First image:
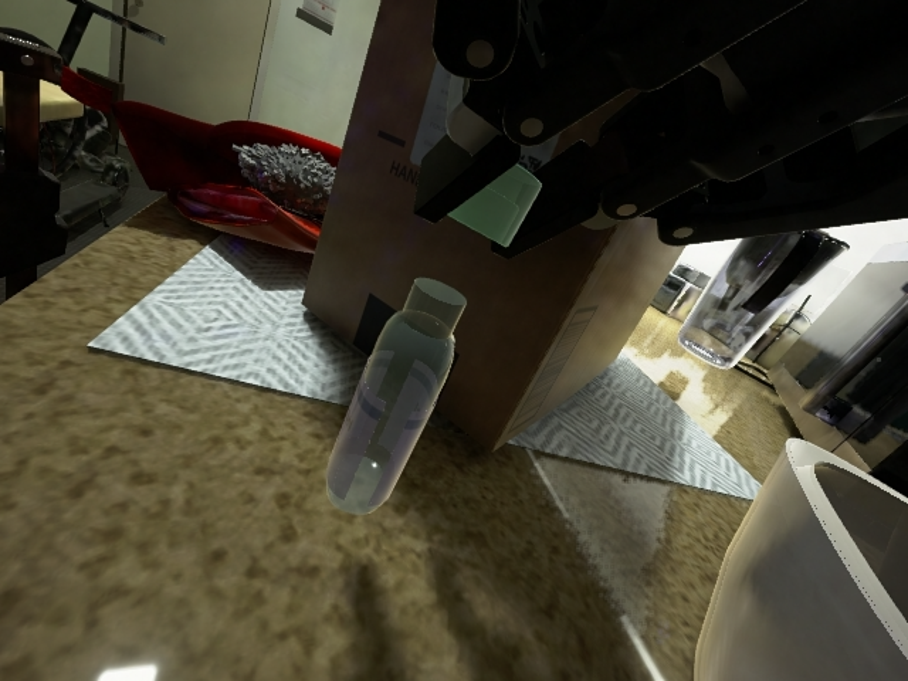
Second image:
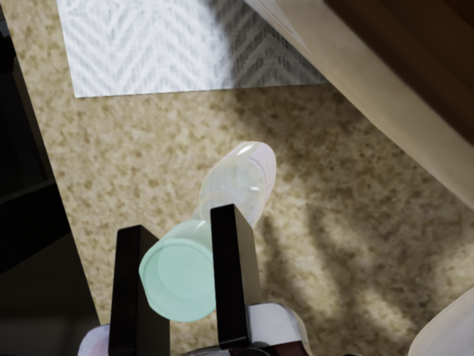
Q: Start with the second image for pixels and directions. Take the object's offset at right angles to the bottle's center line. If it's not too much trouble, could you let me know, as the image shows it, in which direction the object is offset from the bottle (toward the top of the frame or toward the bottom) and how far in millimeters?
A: Toward the bottom of the frame, 1.3 mm

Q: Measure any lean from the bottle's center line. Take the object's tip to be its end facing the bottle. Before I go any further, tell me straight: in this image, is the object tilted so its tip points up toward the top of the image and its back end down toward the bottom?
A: No

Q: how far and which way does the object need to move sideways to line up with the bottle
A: 1.0 mm left

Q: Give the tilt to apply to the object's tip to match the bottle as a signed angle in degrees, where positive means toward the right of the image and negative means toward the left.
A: +5°
